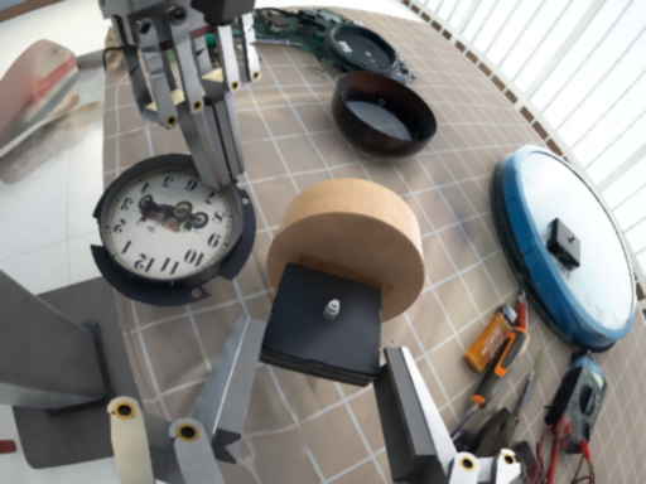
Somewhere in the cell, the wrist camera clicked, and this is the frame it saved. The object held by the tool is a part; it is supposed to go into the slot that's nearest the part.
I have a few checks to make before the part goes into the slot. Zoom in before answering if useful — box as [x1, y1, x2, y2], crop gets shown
[200, 180, 430, 410]
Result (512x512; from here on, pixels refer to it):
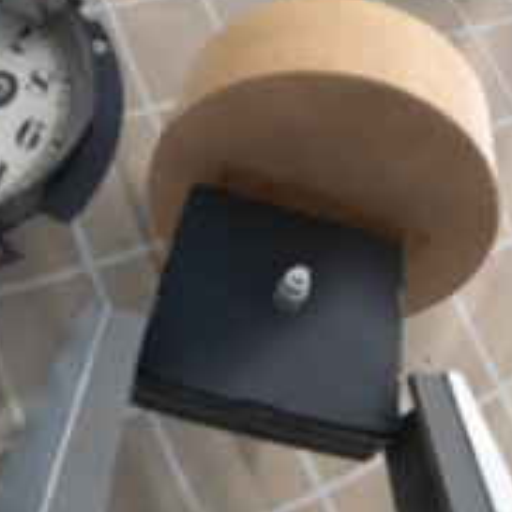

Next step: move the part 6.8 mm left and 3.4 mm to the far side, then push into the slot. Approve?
No. That move goes the wrong way. Twist the part 4° clockwise, as seen from its back end. Move the part 6.8 mm right and 3.4 mm to the far side. Then push it straight in.

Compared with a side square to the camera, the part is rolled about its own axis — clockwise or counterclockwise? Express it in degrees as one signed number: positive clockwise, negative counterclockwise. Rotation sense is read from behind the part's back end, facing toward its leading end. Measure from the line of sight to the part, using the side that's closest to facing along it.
10
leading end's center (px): [292, 228]
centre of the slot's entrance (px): [320, 222]
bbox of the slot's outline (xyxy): [206, 161, 434, 275]
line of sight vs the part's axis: 48°
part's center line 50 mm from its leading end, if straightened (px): [262, 396]
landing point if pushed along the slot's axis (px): [296, 209]
